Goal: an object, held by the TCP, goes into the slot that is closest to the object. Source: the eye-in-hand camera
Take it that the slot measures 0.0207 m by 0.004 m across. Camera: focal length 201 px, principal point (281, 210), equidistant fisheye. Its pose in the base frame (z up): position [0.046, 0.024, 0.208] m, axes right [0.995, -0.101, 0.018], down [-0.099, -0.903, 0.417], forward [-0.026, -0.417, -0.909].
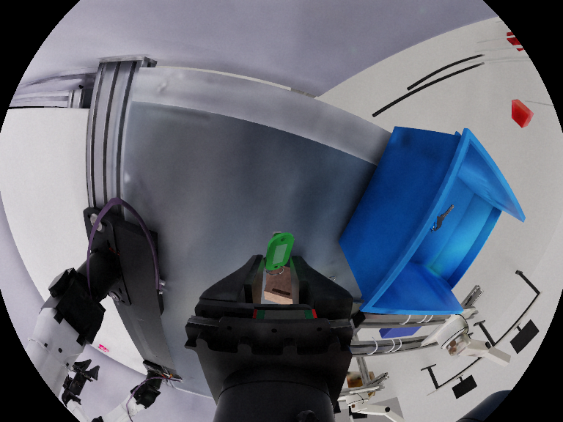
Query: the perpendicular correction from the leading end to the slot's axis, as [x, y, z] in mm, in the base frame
[7.6, -2.3, 4.3]

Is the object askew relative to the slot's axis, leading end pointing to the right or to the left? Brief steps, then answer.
Leading end at (273, 275)
50 mm back along its center line: (280, 243)
If it were straight, that would be at (272, 244)
The difference has a component of 8.1 px to the right
At about 1.27 px/mm, that's 8.1 / 1.27 = 6.4 mm
Its rear end leans asin(6.4 / 50) = 7° that way, so its leading end points to the left
=> left

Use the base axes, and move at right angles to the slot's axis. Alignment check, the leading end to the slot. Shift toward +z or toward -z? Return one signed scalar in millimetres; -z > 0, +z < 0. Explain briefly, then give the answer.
Move to the right ≈ 7.8 mm, along [0.99, -0.11, 0.00]
Move further from the camera ≈ -4.5 mm, along [0.03, 0.31, -0.95]
z: 7.8 × 0.0 + -4.5 × -0.95 = 4.3 mm
=> -4.3

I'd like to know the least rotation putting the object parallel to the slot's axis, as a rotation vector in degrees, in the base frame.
[1, -2, 7]

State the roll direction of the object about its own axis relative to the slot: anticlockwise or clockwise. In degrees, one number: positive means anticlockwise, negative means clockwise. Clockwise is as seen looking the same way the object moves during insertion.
22

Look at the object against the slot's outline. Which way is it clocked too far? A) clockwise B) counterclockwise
B

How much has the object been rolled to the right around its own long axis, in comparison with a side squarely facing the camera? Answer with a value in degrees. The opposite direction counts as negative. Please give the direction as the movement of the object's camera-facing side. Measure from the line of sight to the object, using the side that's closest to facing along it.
14

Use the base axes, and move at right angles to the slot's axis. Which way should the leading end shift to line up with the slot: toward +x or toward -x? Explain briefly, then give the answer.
Move to the right ≈ 7.8 mm, along [0.99, -0.11, 0.00]
Move further from the camera ≈ -4.5 mm, along [0.03, 0.31, -0.95]
x: 7.8 × 0.99 + -4.5 × 0.03 = 7.6 mm
=> +x

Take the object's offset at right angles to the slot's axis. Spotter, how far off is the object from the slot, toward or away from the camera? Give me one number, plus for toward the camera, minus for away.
-4.5 mm

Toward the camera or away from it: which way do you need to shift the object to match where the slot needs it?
Toward

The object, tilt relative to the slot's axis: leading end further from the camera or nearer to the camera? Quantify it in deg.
nearer, 1 degree

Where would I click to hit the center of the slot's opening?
(281, 292)

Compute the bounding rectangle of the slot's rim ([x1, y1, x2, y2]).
[272, 288, 290, 295]

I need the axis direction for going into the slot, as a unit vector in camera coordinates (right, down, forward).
[-0.01, 0.73, 0.68]

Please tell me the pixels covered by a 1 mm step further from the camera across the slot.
0.8

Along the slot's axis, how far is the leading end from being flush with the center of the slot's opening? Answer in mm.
Unclear from this far: probably 17 to 40 mm. A closer look would help.

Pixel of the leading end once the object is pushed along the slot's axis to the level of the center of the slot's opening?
(274, 288)
